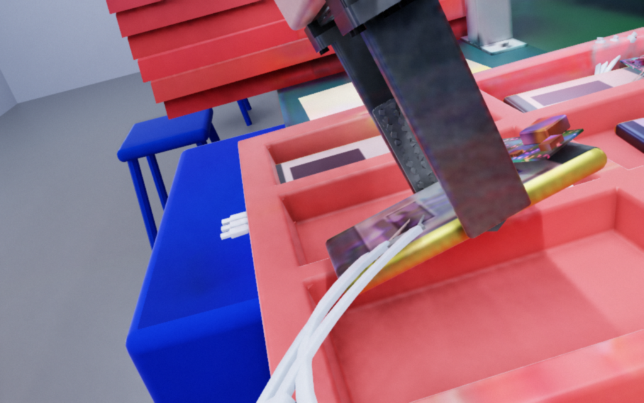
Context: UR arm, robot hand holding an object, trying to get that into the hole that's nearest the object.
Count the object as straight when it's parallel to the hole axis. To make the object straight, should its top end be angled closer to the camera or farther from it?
It should be angled closer to the camera.
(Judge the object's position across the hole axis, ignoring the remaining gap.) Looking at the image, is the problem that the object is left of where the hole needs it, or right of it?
It's left of it.
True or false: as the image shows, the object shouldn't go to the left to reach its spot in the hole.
True
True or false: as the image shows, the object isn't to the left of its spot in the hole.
False
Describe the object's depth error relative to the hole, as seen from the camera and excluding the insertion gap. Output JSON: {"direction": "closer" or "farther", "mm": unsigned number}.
{"direction": "farther", "mm": 12.6}
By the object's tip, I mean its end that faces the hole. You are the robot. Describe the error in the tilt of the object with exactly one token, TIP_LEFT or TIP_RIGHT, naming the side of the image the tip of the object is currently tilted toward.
TIP_RIGHT
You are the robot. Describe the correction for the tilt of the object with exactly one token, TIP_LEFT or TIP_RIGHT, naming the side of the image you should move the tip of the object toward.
TIP_LEFT
